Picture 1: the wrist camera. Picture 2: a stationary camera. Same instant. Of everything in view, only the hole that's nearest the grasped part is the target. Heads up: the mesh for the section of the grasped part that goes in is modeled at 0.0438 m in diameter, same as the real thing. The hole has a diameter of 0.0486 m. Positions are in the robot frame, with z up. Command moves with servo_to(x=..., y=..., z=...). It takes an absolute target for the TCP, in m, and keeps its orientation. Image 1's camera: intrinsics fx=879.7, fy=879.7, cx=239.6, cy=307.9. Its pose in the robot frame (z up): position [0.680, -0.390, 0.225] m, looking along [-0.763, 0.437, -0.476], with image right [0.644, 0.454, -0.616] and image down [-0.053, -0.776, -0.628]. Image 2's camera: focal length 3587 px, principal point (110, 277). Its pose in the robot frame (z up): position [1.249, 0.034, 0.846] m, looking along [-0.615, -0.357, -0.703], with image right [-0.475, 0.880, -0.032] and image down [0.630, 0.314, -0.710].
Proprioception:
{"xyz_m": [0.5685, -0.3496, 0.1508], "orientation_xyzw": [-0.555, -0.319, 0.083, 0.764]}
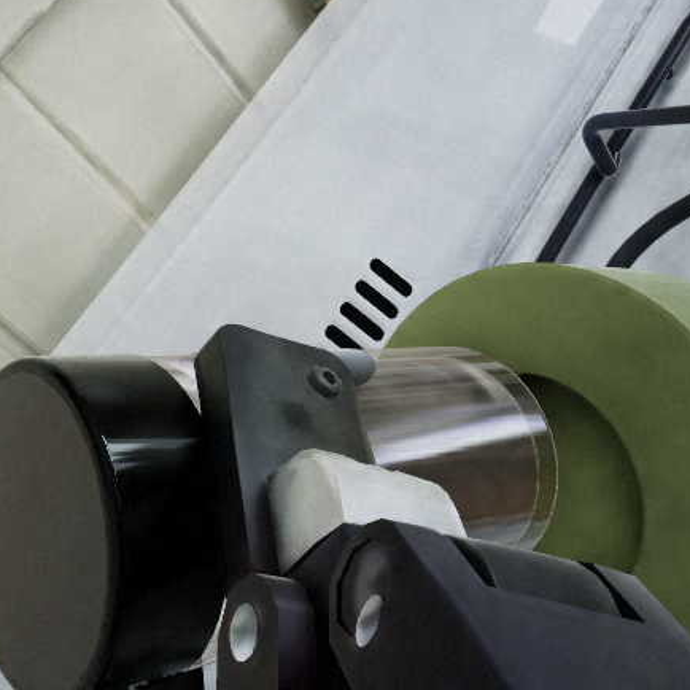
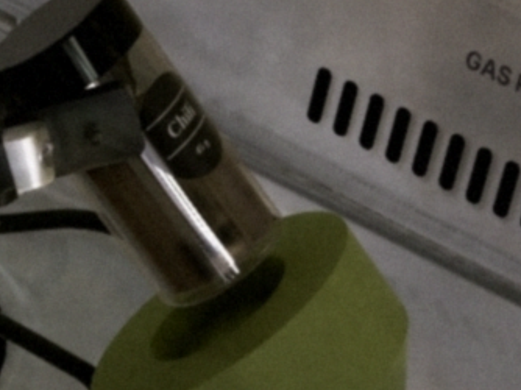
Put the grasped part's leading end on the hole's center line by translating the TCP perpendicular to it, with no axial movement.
servo_to(x=0.5746, y=-0.3559, z=0.1460)

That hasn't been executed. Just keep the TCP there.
servo_to(x=0.5685, y=-0.3496, z=0.1508)
